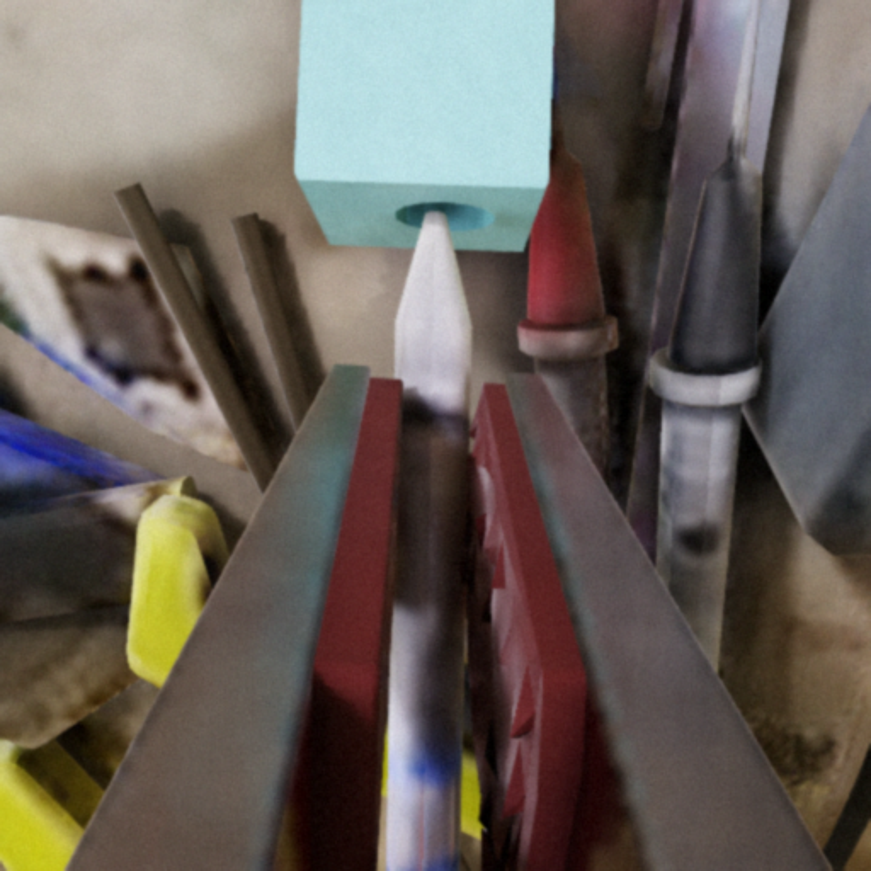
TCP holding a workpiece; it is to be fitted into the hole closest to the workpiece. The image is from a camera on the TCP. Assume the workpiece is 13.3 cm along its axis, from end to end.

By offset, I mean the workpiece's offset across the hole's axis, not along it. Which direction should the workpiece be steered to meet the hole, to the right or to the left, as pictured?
It should be steered to the right.
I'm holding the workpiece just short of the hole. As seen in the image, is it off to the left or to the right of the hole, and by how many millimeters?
To the left, 0.9 mm
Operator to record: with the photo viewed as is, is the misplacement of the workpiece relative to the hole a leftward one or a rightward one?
Leftward
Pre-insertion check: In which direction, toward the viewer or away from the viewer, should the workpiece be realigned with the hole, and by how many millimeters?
Away from the viewer, 3.0 mm
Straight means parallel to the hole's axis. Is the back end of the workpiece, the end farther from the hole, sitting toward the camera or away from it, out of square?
Away from it
